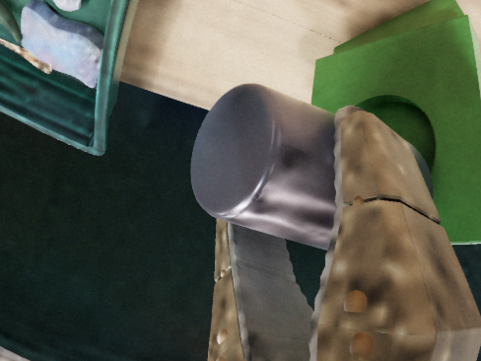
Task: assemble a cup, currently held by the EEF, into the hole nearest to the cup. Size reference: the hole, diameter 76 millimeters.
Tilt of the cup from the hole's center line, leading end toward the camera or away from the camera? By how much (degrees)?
Away, 1 degree
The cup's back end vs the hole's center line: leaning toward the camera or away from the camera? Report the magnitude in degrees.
Toward, 1 degree
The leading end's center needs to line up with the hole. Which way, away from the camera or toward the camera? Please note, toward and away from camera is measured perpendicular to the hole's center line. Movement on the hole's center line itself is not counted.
Away
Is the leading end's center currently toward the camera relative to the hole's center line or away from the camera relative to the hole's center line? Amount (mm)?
Toward, 10.0 mm
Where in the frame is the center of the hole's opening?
(375, 153)
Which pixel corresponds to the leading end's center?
(371, 195)
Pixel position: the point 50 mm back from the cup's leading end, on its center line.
(318, 179)
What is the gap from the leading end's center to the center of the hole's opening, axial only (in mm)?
0.6 mm
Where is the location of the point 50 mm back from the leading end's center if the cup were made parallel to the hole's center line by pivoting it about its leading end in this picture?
(318, 178)
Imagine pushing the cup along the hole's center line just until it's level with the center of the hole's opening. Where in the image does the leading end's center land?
(372, 196)
